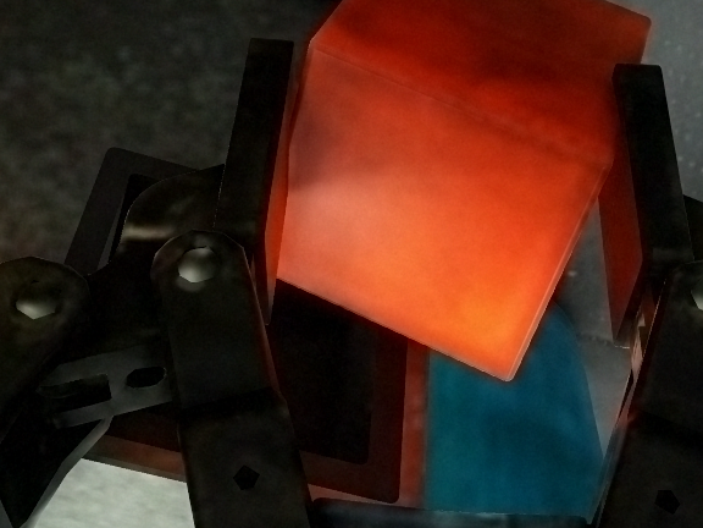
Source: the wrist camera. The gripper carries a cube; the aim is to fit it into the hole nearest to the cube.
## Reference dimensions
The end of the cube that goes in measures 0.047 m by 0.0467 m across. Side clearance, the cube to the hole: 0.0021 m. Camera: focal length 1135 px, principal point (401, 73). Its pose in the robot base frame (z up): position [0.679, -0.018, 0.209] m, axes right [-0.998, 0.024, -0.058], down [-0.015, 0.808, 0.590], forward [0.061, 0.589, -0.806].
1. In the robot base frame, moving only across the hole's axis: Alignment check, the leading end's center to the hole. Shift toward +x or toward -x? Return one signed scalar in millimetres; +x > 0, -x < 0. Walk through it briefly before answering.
Move to the right ≈ -25.0 mm, along [-0.92, 0.33, 0.19]
Move further from the camera ≈ -17.5 mm, along [-0.18, 0.06, -0.98]
x: -25.0 × -0.92 + -17.5 × -0.18 = 26.2 mm
Answer: 26.2
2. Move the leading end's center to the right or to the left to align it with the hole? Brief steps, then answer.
Leading end at (419, 242), hole at (239, 307)
Gap along the axis ≈ 15.0 mm
Pushed straight in, it lands at (393, 295)
Its miss has a component of 137.1 px to the right
Scale that way ≈ 5.49 px/mm
Offset = 137.1 / 5.49 = 25.0 mm
Answer: left
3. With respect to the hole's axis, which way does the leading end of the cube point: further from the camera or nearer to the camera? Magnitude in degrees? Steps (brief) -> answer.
Leading end at (419, 242)
30 mm back along its center line: (467, 114)
If it were straight, that would be at (478, 120)
The difference has a component of 2.1 px further from the camera
At about 3.54 px/mm, that's 2.1 / 3.54 = 0.6 mm
Its rear end leans asin(0.6 / 30) = 1° that way, so its leading end points nearer to the camera
Answer: nearer, 1°
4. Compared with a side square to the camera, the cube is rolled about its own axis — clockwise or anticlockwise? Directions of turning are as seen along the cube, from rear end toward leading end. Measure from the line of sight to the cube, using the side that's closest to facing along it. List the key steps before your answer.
Across its leading end, its midline runs from (302, 191) to (539, 294)
Square to the camera, that would run from (299, 196) to (541, 288)
So it's rolled about 4° clockwise
Answer: clockwise
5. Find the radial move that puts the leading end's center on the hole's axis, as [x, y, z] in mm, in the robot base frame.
[26.2, -9.4, 12.4]
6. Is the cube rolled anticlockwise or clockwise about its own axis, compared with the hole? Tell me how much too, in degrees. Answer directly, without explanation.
clockwise, 16°
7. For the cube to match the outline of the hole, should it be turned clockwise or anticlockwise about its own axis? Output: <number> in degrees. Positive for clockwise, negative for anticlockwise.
-16
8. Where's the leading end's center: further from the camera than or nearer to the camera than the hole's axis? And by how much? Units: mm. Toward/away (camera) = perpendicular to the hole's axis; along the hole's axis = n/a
further, 17.5 mm
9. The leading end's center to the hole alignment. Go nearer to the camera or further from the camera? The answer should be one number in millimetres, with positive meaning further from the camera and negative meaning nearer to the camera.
-17.5
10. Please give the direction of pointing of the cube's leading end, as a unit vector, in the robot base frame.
[0.28, 0.96, 0.03]
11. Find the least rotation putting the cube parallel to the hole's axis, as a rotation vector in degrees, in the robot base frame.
[-2, 1, -4]
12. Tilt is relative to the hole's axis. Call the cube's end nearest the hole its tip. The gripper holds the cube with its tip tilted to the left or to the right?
The tip is tilted to the right.
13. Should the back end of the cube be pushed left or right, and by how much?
Right, 4°
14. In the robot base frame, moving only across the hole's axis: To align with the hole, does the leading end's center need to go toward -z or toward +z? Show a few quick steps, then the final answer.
Move to the right ≈ -25.0 mm, along [-0.92, 0.33, 0.19]
Move further from the camera ≈ -17.5 mm, along [-0.18, 0.06, -0.98]
z: -25.0 × 0.19 + -17.5 × -0.98 = 12.4 mm
Answer: +z
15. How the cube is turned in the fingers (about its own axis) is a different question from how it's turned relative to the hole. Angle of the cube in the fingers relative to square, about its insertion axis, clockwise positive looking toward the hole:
+17°
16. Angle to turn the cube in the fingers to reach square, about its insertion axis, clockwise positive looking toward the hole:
-17°
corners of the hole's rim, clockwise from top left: (131, 172), (385, 241), (367, 466), (52, 390)
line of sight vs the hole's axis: 41°
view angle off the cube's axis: 49°
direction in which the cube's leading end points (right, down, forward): [-0.26, 0.79, 0.56]
